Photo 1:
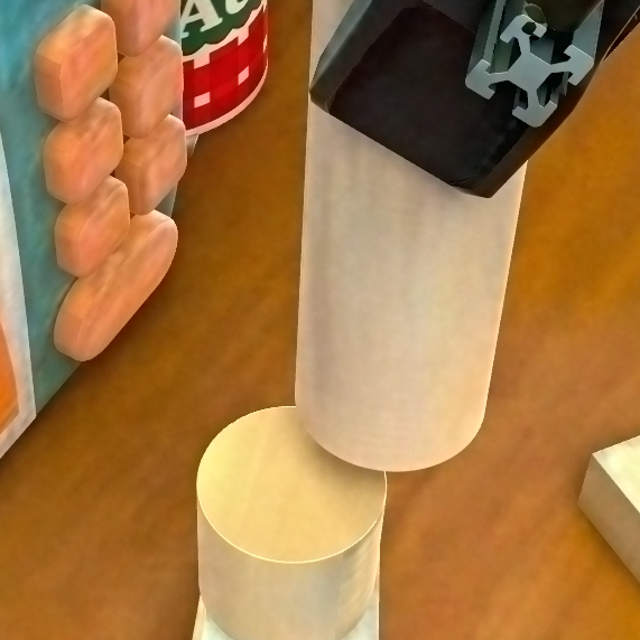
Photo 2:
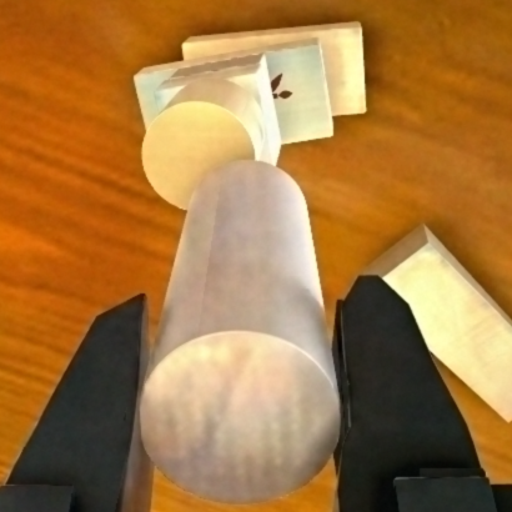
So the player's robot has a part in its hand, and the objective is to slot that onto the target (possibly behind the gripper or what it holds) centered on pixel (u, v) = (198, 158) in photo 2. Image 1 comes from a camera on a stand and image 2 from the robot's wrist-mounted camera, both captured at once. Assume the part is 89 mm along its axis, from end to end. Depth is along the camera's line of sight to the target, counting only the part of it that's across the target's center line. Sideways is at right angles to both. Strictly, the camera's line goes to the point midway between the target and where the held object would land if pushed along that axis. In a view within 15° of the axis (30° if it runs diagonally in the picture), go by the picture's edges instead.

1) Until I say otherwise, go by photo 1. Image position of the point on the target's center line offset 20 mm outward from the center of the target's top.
(296, 405)
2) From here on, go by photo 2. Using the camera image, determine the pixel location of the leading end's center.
(247, 216)
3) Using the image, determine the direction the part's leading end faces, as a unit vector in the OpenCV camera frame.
[0.01, -0.35, 0.94]
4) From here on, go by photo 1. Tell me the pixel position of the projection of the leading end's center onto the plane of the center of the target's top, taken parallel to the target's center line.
(386, 429)
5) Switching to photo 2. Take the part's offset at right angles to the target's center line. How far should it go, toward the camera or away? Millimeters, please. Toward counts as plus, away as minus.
+6.7 mm
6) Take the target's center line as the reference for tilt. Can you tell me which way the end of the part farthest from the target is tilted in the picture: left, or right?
Right
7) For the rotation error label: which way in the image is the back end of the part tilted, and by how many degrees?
Right, 4°
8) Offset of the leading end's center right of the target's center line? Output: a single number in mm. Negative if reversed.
16.9
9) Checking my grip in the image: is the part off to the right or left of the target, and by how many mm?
Right, 16.9 mm
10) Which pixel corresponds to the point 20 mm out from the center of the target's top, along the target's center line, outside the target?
(185, 183)
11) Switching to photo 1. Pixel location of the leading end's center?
(390, 399)
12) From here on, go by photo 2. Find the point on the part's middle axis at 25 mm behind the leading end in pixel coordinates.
(246, 255)
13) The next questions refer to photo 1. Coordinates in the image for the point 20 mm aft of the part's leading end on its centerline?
(400, 310)
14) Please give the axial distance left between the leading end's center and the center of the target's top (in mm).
8.1 mm
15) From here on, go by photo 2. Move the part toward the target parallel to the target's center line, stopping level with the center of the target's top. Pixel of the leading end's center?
(250, 205)
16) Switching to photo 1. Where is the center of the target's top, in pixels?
(292, 481)
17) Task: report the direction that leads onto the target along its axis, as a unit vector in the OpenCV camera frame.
[-0.12, 0.57, 0.81]
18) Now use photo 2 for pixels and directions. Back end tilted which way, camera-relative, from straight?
Toward the camera.
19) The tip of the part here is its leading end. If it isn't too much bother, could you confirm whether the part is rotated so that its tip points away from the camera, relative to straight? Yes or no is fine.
Yes
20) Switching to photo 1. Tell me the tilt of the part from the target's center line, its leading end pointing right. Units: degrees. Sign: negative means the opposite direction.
0
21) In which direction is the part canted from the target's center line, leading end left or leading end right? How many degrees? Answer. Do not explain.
0°
